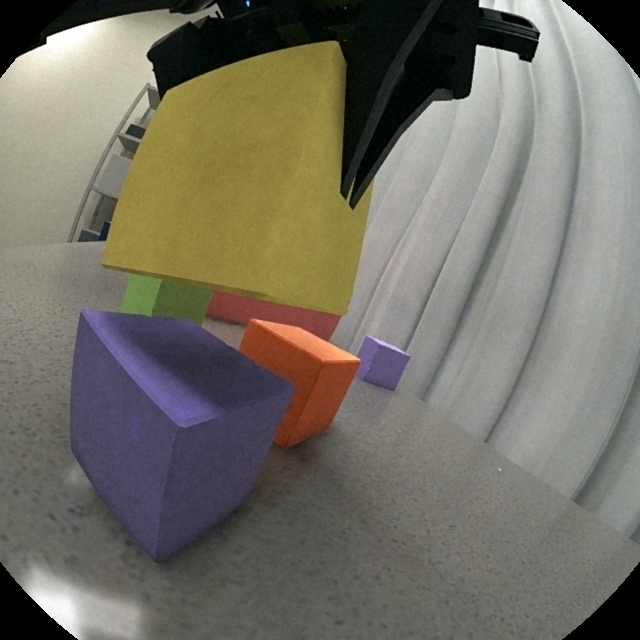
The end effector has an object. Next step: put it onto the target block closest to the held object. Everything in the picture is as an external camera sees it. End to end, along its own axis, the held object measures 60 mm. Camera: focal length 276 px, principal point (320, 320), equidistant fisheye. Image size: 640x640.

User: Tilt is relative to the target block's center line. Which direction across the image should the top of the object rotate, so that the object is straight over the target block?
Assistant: Right

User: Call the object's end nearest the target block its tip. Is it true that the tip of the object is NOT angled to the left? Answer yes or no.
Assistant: yes

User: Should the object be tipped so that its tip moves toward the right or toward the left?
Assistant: Its tip should move toward the left.

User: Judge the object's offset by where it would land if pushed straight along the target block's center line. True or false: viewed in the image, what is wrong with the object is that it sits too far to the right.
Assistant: True

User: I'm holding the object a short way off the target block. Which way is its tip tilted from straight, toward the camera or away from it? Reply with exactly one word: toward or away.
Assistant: toward
